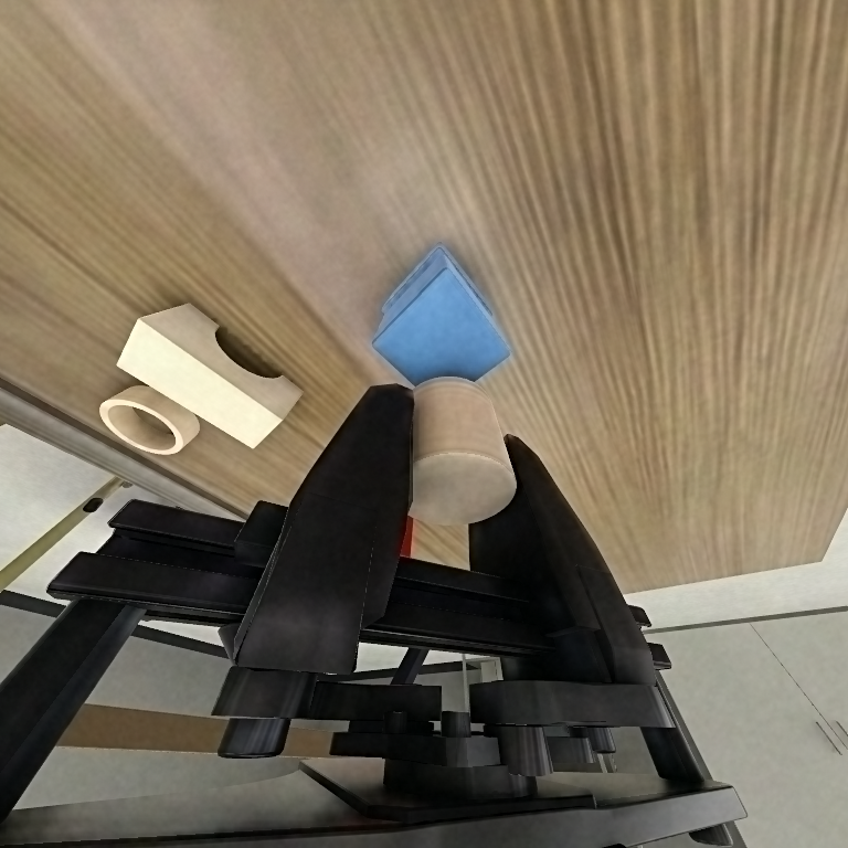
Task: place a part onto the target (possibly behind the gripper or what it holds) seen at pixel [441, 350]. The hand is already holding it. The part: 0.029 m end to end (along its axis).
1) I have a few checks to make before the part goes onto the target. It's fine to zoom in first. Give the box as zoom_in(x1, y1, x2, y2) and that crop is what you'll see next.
zoom_in(240, 210, 640, 610)
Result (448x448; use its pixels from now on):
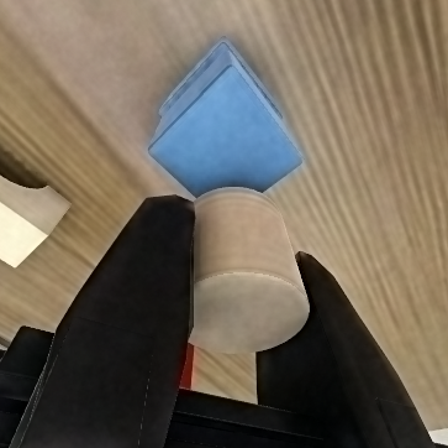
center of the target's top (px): [225, 157]
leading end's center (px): [230, 230]
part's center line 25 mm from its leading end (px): [237, 302]
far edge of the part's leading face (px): [232, 265]
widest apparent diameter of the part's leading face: 103 px
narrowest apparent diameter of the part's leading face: 80 px
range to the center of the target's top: 7.7 cm
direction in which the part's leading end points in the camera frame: [0.01, -0.66, 0.76]
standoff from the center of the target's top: 4 mm
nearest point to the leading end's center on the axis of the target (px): [226, 164]
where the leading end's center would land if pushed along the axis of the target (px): [230, 222]
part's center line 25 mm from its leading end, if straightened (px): [234, 299]

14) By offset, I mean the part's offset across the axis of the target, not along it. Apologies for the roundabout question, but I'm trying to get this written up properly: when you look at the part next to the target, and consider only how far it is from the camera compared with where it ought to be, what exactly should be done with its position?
Move it closer to the camera

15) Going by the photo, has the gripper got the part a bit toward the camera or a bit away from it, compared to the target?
A bit away from the camera, 20 mm.

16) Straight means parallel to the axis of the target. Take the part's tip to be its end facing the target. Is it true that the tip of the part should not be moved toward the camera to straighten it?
Yes

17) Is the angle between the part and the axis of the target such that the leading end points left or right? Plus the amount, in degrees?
left, 1.1 deg
